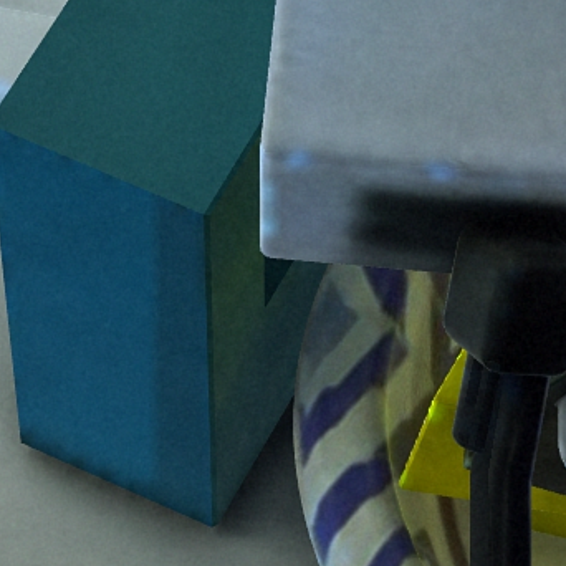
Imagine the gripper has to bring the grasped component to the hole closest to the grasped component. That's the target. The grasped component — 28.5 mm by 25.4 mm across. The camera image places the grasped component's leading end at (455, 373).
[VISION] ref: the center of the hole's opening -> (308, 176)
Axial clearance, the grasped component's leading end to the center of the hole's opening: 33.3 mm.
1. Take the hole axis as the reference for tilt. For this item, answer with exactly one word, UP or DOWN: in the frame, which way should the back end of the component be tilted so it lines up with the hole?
UP
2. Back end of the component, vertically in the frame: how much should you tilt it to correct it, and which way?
6°, up
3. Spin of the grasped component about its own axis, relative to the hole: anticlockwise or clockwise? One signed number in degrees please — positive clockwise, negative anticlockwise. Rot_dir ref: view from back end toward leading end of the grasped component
-1
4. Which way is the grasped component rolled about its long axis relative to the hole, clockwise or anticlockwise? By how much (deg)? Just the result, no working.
Anticlockwise, 1°
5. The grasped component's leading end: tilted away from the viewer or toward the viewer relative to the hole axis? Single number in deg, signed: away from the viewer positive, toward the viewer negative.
-8
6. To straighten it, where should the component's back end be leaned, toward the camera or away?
It should be leaned toward the camera.
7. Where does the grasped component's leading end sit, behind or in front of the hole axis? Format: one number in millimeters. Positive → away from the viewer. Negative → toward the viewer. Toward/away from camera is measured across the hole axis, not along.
-13.5
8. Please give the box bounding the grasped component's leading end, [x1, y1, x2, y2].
[395, 255, 517, 487]
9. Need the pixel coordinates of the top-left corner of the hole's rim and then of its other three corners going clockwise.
(354, 39), (350, 165), (264, 309), (263, 188)
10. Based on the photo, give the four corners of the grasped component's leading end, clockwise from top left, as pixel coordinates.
(517, 255), (477, 348), (395, 487), (432, 399)
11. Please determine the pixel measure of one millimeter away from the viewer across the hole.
1.7
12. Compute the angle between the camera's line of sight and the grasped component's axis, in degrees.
87°
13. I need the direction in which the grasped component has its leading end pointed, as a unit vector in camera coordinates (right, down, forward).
[-0.87, -0.48, 0.11]
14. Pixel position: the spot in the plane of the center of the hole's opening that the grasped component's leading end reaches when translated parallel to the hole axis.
(238, 280)
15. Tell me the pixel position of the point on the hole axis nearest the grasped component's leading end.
(521, 265)
